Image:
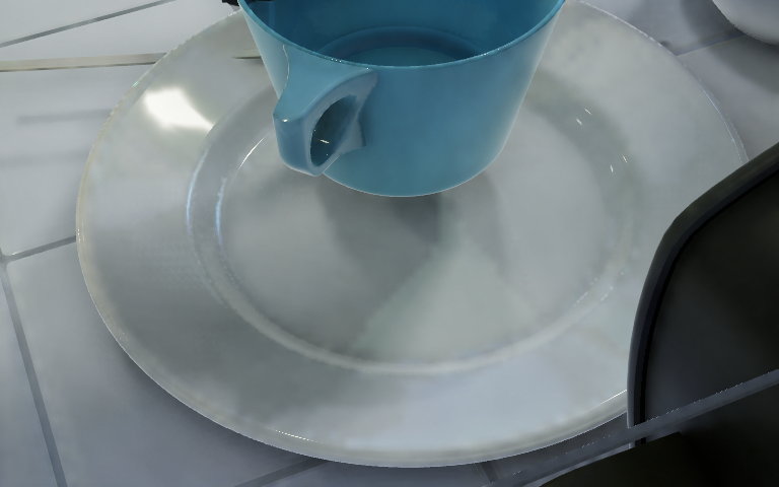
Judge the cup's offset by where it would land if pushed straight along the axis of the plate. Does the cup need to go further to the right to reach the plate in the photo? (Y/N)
Y
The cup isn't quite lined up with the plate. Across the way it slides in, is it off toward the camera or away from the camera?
away
